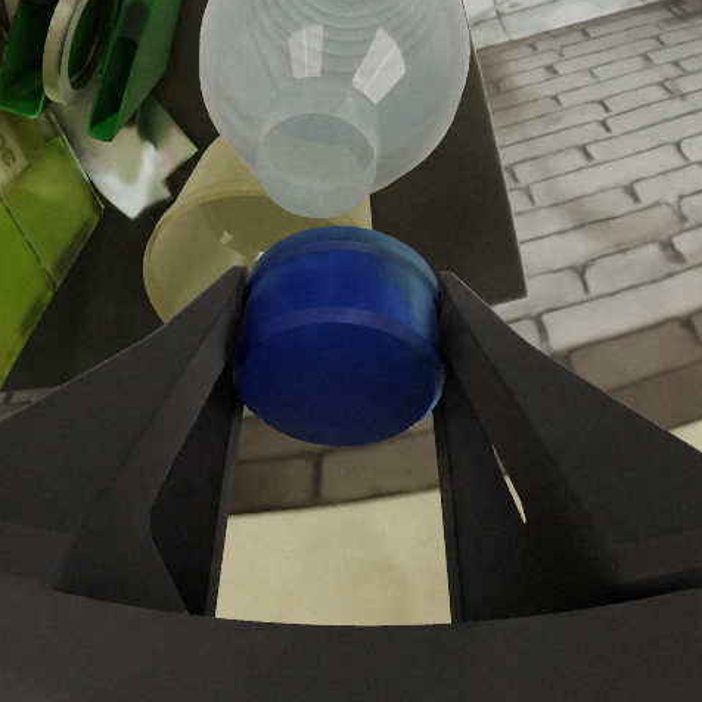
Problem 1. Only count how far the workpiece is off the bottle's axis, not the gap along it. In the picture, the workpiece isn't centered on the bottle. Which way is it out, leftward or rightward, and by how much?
Rightward, 7.8 mm

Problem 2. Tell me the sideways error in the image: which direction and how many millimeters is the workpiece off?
Right, 7.8 mm

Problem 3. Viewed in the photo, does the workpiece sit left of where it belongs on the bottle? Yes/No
No

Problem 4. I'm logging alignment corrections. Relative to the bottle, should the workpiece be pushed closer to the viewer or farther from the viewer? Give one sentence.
It should be pushed closer to the viewer.

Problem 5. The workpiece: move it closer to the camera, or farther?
Closer

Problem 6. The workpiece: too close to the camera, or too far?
Too far
